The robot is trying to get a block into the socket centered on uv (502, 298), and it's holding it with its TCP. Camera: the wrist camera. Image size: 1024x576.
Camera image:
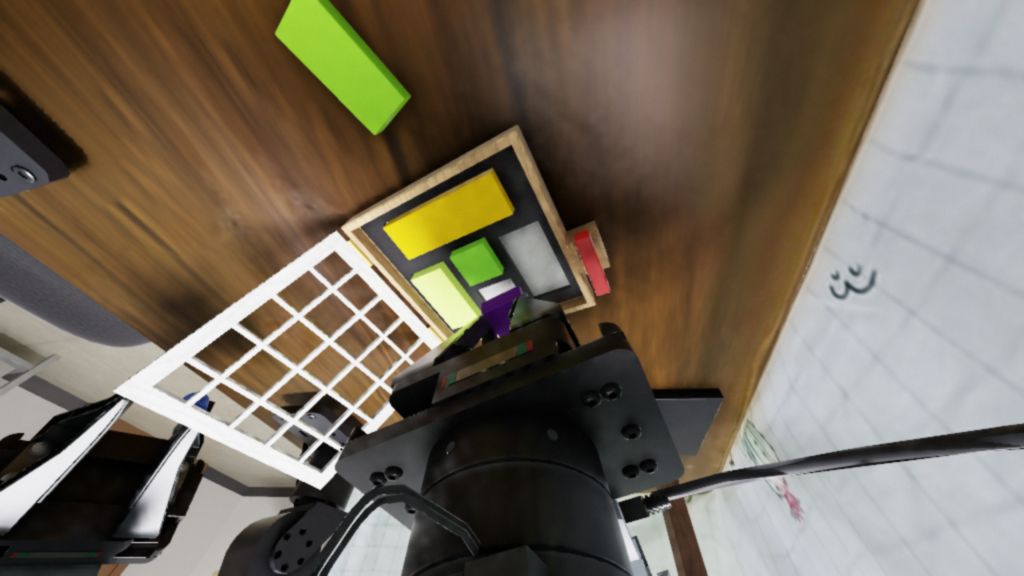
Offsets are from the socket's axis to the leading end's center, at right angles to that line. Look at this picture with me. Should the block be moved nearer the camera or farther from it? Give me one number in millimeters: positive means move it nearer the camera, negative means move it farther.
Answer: -20 mm

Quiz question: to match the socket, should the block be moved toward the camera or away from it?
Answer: Away from it

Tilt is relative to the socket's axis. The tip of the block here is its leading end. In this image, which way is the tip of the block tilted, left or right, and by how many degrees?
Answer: Left, 11 degrees

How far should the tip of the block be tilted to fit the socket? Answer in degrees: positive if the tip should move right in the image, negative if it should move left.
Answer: +11°

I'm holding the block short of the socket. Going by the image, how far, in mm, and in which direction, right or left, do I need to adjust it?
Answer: 6 mm, left

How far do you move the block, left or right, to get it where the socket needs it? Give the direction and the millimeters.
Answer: 6 mm left
